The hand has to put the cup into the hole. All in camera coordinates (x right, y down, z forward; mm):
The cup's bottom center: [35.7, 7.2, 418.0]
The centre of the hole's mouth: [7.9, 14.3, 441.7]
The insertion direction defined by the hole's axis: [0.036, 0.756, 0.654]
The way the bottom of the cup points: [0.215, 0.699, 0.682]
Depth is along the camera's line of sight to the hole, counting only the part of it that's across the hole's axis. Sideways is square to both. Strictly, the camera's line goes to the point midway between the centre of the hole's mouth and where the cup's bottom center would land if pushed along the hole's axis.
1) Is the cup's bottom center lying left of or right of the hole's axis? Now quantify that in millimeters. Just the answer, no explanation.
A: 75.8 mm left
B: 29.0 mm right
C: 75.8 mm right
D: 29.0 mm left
B

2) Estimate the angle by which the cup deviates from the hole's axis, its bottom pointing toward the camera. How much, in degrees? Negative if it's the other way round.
-4

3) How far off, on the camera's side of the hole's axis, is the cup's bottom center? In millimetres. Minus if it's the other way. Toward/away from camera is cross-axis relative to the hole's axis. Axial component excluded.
12.3

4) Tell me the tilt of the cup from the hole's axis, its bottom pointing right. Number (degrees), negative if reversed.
10
